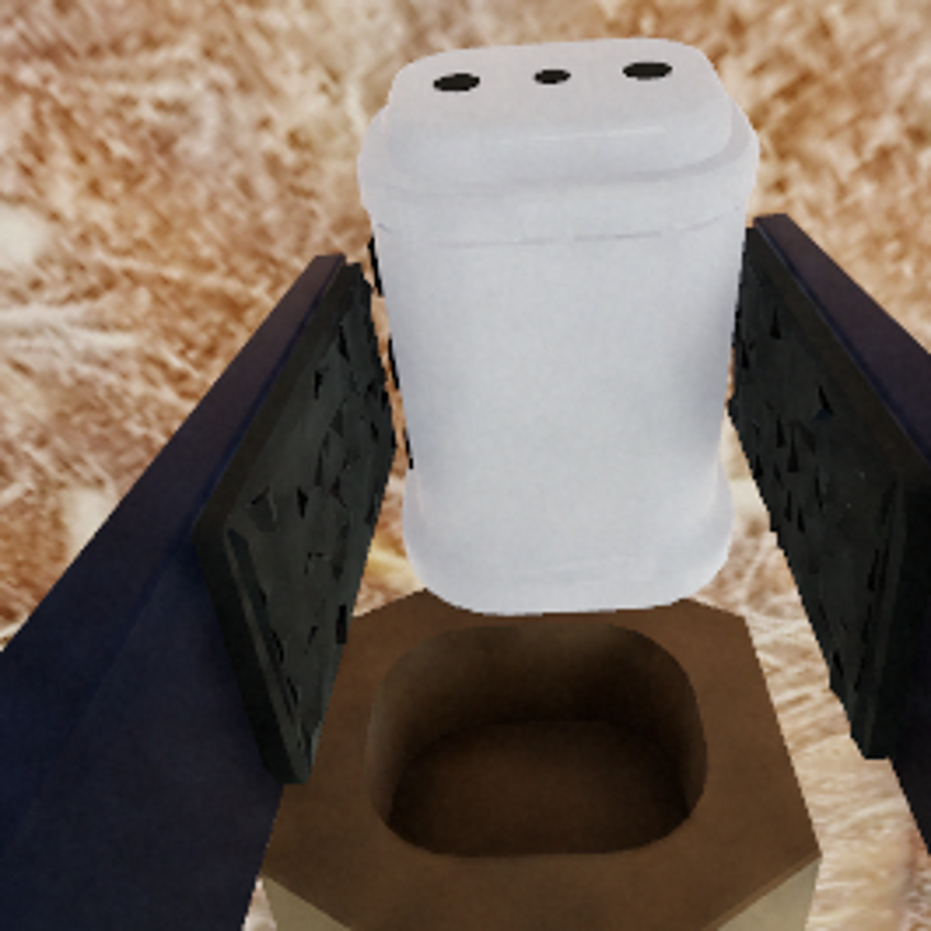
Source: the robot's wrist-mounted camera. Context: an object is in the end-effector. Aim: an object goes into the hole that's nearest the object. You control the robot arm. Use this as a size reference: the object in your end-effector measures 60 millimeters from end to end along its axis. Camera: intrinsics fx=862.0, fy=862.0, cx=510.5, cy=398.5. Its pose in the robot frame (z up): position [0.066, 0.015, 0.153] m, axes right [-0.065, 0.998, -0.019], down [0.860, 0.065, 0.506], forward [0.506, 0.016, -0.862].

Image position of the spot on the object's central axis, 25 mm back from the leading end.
[560, 367]
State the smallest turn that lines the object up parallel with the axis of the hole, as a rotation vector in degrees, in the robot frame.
[1, -9, -1]
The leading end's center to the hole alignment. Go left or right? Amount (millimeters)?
5 mm left
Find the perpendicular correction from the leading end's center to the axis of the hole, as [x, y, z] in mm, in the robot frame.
[0.6, -5.2, 13.7]
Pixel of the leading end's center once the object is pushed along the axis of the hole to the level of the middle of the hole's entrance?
[567, 649]
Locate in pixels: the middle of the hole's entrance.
[533, 724]
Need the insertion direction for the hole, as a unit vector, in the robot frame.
[0.99, 0.11, 0.00]
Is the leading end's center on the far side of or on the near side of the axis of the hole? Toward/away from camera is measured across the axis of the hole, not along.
Far side
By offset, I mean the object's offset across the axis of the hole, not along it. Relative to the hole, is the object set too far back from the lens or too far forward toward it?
Too far back from the lens, 14 mm.
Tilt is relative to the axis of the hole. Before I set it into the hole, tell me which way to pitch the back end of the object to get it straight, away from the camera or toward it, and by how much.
Away from the camera by 9°
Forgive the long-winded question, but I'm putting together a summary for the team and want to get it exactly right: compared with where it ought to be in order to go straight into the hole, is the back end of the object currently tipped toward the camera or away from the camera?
Toward
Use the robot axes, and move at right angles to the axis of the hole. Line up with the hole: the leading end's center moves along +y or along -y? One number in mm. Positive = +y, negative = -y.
-5
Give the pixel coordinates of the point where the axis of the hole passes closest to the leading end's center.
[527, 579]
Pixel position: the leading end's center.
[565, 511]
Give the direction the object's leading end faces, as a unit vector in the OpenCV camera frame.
[0.06, 0.77, 0.64]
